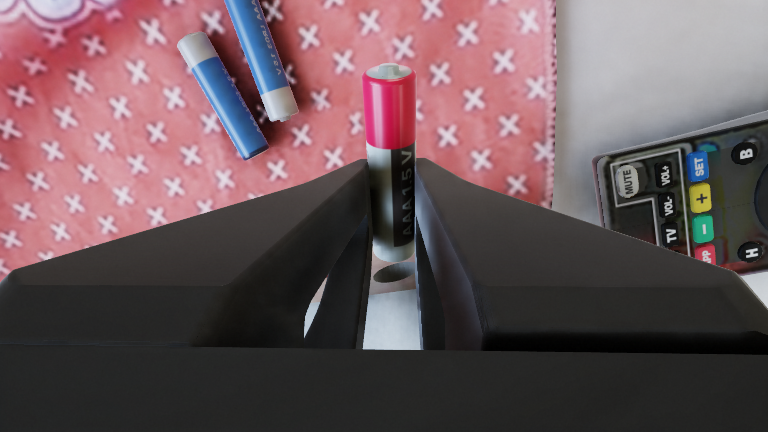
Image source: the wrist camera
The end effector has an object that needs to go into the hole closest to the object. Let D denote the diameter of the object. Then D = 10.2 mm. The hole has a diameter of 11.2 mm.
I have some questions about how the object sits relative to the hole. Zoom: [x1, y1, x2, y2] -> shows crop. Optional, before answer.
[250, 60, 510, 320]
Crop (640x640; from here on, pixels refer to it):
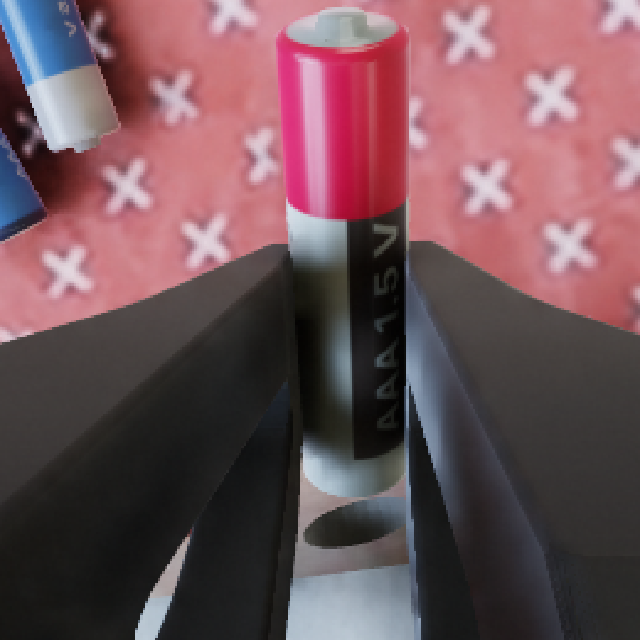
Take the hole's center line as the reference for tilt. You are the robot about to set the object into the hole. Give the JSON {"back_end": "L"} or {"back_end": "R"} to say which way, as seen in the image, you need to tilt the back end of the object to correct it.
{"back_end": "L"}
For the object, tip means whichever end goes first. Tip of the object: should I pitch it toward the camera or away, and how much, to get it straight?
Toward, 22°
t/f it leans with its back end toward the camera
true
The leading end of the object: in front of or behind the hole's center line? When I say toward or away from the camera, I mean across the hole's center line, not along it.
Behind
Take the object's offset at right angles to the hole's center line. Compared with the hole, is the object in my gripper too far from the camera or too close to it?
It's too far from the camera.
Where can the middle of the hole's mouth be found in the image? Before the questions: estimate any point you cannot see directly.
(359, 521)
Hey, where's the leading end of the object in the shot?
(355, 467)
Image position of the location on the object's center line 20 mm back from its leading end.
(350, 292)
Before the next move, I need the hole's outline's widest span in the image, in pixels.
116
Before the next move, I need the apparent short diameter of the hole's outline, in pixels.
43
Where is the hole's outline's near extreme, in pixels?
(364, 543)
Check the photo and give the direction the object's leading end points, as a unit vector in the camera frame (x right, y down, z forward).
[0.04, 0.82, 0.58]
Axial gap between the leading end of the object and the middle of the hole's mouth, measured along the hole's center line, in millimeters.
5 mm
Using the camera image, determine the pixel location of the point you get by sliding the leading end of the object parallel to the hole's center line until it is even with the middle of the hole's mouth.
(367, 509)
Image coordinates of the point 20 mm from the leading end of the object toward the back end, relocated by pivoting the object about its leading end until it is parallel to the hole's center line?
(302, 272)
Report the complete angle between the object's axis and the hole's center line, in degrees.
24
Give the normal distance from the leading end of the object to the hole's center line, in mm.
3
